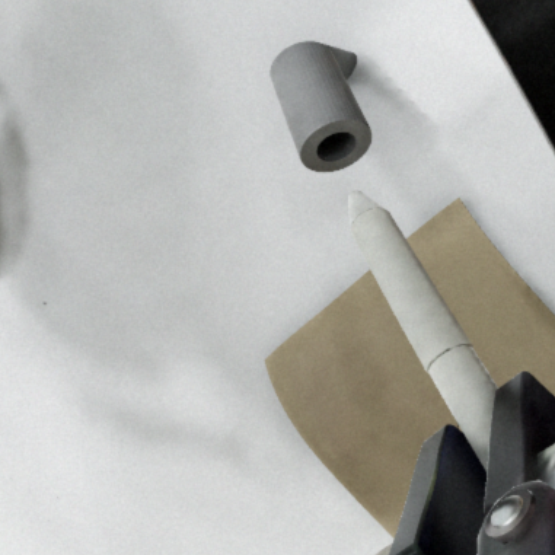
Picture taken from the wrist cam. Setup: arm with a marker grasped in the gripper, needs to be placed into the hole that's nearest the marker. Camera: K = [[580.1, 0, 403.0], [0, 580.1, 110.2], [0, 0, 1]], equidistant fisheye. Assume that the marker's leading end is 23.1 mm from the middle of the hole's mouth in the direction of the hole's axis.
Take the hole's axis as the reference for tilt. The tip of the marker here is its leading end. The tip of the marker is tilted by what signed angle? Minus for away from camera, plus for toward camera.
-9°

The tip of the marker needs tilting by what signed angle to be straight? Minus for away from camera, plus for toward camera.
+9°

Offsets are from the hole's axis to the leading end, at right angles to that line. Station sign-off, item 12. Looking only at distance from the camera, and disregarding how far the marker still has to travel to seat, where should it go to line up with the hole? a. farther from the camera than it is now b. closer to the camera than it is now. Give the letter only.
a

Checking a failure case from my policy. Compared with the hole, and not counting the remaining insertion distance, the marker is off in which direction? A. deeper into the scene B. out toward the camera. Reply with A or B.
B

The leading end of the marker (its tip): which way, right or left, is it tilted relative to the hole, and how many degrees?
Left, 4°

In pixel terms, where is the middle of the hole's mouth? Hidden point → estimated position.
(336, 147)

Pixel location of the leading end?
(354, 194)

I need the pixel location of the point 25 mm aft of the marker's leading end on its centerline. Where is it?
(394, 265)

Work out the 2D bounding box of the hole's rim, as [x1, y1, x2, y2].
[316, 132, 356, 161]

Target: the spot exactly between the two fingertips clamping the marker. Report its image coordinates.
(506, 439)

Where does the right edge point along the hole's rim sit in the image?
(355, 138)

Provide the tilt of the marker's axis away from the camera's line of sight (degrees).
47

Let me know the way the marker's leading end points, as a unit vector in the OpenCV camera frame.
[-0.42, -0.54, 0.73]

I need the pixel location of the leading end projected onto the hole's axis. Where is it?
(364, 209)

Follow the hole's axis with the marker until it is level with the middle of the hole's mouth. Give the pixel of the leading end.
(326, 130)
